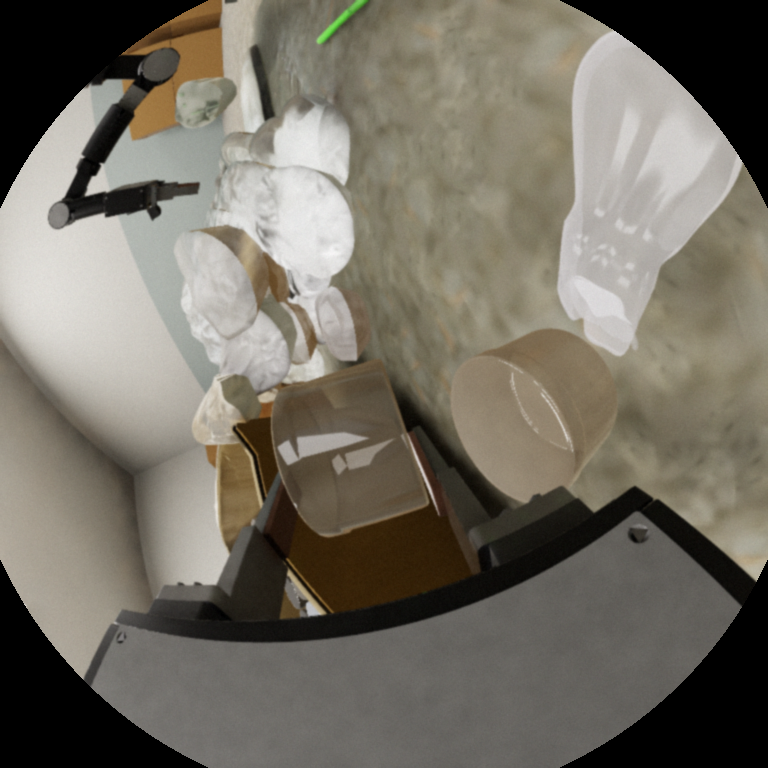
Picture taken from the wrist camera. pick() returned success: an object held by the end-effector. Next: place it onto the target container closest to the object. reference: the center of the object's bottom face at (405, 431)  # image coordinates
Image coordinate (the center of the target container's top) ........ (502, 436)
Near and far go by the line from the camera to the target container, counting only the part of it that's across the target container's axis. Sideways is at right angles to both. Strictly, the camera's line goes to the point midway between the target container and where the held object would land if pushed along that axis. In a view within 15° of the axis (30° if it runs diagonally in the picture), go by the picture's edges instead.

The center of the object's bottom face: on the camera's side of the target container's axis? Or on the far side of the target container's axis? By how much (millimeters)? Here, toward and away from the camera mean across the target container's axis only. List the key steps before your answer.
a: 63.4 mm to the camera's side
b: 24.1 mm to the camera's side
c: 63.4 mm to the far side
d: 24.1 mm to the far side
Leading end at (405, 431), target container at (502, 436)
Gap along the axis ≈ 39.1 mm
Pushed straight on, it lands at (456, 403)
Its miss has a component of 21.9 px away from the camera
Scale that way ≈ 0.91 px/mm
Offset = 21.9 / 0.91 = 24.1 mm
Answer: d
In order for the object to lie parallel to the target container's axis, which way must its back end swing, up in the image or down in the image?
Down
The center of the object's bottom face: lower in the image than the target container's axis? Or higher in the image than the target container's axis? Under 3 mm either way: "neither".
Higher
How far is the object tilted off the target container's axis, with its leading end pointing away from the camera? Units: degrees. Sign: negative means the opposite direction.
-18
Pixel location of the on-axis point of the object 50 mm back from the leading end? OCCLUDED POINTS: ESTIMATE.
(325, 456)
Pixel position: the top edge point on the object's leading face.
(382, 362)
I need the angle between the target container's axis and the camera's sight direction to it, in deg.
55 degrees
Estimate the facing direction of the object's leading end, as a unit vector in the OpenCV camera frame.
[0.95, -0.32, -0.01]
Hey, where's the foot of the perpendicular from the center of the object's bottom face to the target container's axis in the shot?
(448, 473)
